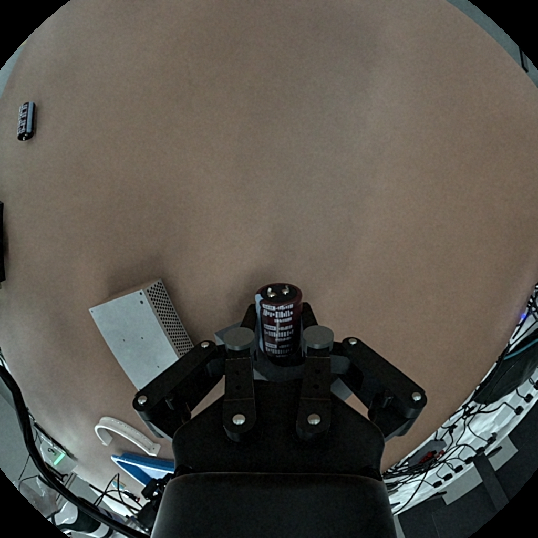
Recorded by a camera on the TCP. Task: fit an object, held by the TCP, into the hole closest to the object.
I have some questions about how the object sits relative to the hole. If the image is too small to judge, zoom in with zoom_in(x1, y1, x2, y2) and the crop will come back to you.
zoom_in(220, 260, 360, 400)
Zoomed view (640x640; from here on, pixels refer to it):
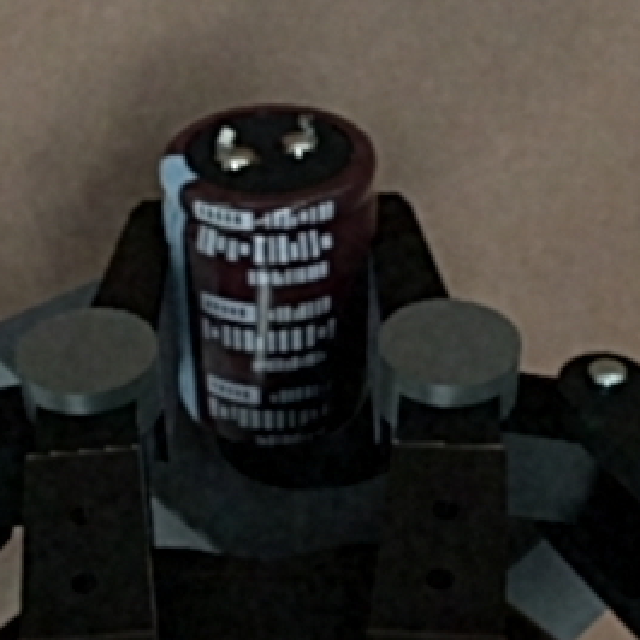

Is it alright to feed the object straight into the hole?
Not yet. Tilt the object's tail end 6.0 degrees left and 7.7 degrees away from the camera, pivoting on its leading end. Shift the object 7 mm right and 5 mm toward the camera. Then push it straight in.

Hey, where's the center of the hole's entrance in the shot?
(324, 419)

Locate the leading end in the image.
(275, 385)

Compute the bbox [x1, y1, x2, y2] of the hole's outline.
[216, 358, 433, 489]

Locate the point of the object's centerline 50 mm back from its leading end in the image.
(267, 126)

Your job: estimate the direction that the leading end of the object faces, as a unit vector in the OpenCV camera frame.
[0.05, 0.92, 0.40]

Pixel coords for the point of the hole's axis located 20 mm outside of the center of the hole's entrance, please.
(310, 319)

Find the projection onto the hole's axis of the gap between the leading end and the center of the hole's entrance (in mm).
5 mm

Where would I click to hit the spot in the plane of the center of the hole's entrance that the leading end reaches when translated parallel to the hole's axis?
(279, 408)
